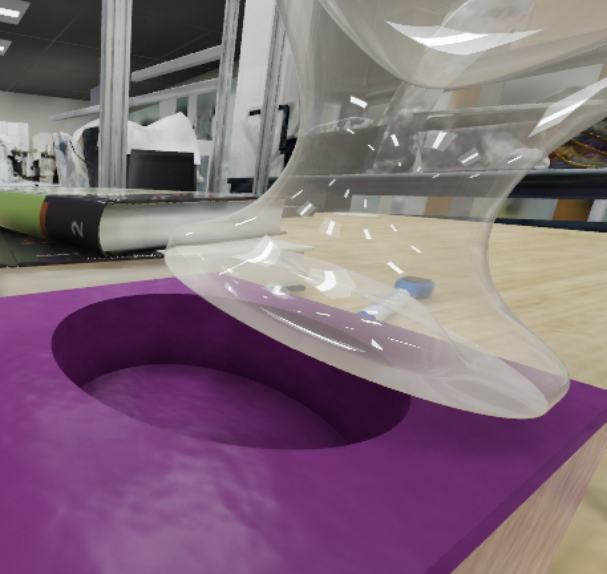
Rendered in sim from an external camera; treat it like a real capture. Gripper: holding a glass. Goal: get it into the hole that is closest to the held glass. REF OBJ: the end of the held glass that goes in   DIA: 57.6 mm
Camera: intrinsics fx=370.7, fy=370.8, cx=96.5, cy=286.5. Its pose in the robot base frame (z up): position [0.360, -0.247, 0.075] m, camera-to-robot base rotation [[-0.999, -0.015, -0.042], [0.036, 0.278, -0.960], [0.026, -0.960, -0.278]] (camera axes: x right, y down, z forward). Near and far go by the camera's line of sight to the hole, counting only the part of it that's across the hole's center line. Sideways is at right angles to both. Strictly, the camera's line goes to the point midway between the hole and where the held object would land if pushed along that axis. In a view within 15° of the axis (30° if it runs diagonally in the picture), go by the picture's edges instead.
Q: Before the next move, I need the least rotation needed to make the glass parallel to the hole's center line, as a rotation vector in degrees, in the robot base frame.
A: [5, 13, 0]
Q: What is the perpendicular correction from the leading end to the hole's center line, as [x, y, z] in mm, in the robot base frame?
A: [17.8, -3.4, 0.0]
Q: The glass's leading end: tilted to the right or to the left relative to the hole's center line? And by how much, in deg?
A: 14° left
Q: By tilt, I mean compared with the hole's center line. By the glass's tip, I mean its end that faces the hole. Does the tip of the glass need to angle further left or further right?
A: Further right
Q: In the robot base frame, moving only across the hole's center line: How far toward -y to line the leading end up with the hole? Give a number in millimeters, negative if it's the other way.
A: 3.4
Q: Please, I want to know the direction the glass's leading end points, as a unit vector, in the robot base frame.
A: [0.22, -0.09, -0.97]
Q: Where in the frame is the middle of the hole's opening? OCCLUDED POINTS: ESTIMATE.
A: (209, 339)
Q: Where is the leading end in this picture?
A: (319, 303)
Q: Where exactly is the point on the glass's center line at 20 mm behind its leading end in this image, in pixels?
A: (376, 192)
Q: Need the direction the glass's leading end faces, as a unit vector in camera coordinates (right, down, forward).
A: [-0.25, 0.90, 0.35]
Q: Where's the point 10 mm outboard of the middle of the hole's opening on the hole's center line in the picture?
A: (215, 289)
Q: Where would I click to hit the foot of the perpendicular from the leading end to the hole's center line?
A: (214, 296)
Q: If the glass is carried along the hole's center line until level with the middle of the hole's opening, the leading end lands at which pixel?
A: (310, 348)
